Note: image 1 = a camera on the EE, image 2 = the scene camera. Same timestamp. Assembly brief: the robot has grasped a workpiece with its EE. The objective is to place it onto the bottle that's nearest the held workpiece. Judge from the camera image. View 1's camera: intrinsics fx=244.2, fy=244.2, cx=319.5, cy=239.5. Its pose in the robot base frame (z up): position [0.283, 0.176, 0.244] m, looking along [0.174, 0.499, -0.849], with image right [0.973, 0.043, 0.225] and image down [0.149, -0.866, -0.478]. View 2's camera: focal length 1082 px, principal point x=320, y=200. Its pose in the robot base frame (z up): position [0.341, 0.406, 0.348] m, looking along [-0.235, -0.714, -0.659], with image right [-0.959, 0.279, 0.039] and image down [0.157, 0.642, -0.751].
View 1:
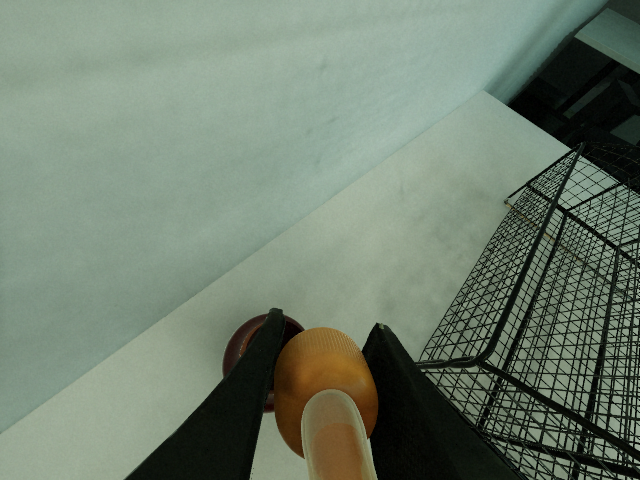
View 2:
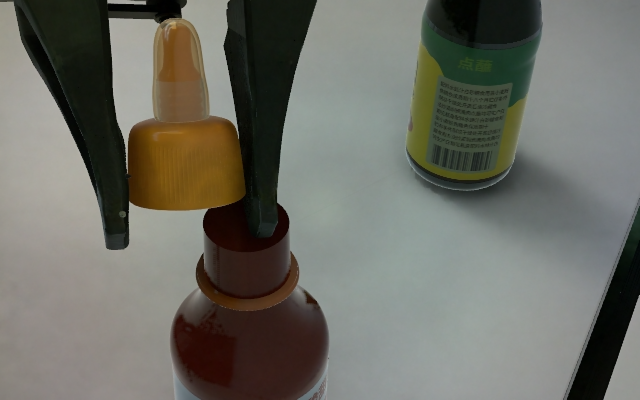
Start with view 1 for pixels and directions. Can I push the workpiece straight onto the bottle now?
No. Swing the workpiece's rear end 5° right and 27° up in the image, pivoting on its leading end. Move the workpiece 15 mm left and 7 mm up in the image. Then push it straight on.
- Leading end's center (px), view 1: x=320, y=372
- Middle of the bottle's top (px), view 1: x=277, y=352
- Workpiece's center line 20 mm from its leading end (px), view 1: x=328, y=409
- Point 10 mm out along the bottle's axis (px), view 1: x=280, y=350
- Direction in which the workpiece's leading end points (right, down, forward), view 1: [-0.11, 0.04, 0.99]
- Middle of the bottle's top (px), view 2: x=246, y=222
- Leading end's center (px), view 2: x=187, y=196
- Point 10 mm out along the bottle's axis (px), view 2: x=246, y=195
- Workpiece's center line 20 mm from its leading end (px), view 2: x=183, y=126
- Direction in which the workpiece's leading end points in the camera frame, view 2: [0.02, 0.97, 0.24]
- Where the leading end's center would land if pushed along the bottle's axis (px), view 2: x=188, y=216
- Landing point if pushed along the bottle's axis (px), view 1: x=316, y=372

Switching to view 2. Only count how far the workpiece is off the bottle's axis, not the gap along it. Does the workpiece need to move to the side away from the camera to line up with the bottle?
No

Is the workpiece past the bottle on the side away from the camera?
Yes
